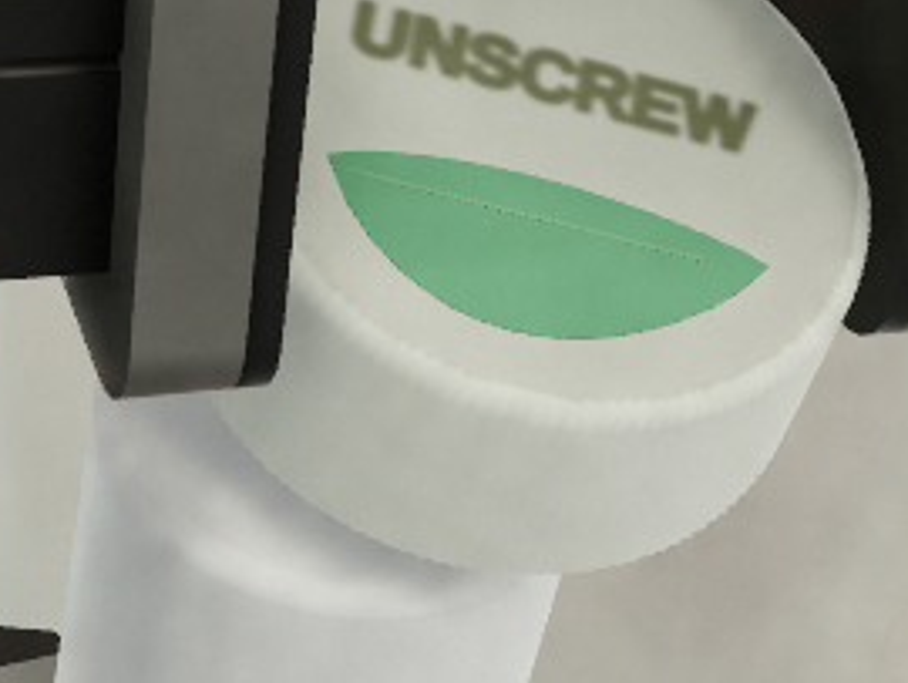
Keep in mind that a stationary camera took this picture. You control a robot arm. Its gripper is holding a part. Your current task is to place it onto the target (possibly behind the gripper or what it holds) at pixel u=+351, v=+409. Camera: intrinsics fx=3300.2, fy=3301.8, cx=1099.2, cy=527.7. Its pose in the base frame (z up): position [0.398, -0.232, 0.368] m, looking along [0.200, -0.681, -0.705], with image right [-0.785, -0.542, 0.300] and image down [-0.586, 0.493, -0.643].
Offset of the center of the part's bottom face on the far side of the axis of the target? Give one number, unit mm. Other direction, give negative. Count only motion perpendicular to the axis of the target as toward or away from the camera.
+4.6
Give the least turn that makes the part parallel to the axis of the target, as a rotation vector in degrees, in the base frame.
[5, 9, 0]
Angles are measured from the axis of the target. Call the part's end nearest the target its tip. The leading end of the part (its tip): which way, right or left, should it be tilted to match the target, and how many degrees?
Right, 4.5°
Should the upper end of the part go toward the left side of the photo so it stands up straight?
Yes
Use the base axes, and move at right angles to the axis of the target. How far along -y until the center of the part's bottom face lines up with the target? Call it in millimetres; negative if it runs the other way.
-7.0
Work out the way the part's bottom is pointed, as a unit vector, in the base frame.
[0.15, -0.09, -0.98]
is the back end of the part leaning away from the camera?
no
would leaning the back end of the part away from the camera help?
yes
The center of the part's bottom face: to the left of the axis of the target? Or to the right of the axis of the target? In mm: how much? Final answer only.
5.7 mm right
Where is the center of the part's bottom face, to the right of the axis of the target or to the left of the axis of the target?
Right
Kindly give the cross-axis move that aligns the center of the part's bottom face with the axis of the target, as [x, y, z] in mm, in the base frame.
[2.2, 7.0, 0.0]
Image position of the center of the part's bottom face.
(494, 301)
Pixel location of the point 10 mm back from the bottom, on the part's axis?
(541, 185)
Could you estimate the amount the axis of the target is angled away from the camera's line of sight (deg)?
43.1
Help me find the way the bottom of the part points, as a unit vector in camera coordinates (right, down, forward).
[-0.37, 0.50, 0.78]
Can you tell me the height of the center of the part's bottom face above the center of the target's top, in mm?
5.0
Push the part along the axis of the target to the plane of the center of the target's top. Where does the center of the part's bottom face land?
(477, 370)
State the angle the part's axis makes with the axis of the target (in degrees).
10.1
